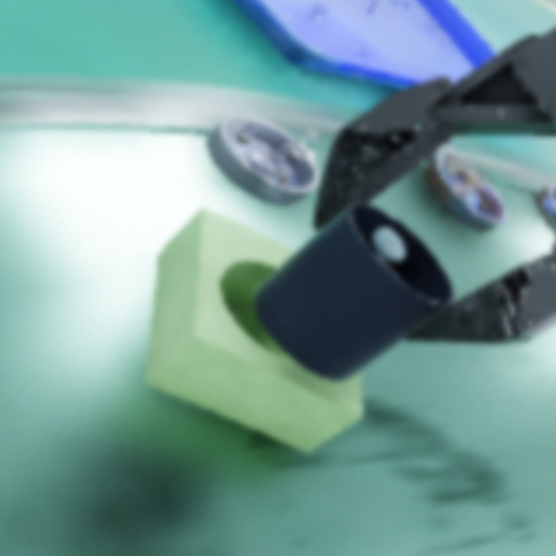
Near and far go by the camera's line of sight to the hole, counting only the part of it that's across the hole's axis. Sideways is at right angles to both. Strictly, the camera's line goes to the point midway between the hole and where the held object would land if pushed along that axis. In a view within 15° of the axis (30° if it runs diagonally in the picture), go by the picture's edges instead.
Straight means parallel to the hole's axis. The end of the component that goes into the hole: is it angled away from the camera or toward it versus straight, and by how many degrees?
Toward the camera, 9°

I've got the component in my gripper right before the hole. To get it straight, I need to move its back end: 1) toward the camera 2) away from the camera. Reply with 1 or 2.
1

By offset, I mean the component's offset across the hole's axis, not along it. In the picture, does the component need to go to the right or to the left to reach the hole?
It needs to go to the left.
